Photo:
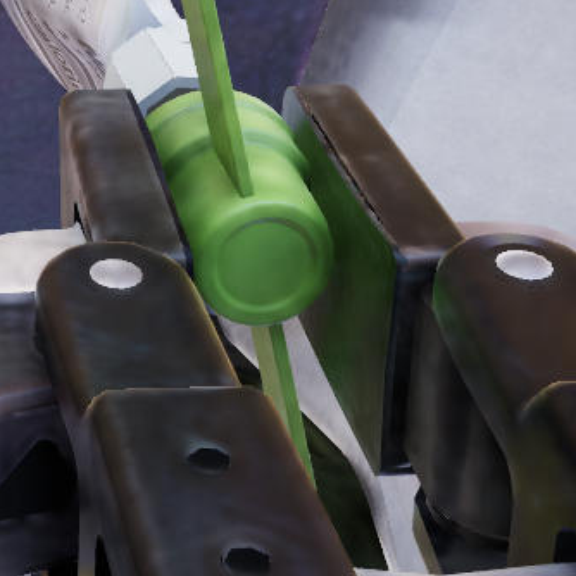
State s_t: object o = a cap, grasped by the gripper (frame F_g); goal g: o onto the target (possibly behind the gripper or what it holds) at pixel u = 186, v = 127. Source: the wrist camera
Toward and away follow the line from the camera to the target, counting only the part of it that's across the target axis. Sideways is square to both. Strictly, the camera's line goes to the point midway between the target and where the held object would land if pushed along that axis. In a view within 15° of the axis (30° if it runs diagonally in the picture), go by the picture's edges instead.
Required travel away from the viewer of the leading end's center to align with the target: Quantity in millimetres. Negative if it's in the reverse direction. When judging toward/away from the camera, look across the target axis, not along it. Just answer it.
0
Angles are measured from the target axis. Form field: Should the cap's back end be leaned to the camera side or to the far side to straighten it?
The back end should be leaned 4° to the far side.
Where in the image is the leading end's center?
(206, 170)
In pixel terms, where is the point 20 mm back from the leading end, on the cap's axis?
(268, 267)
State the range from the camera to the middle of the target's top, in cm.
17.8 cm
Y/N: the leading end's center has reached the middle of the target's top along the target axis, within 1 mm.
no
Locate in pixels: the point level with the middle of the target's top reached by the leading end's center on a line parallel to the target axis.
(184, 132)
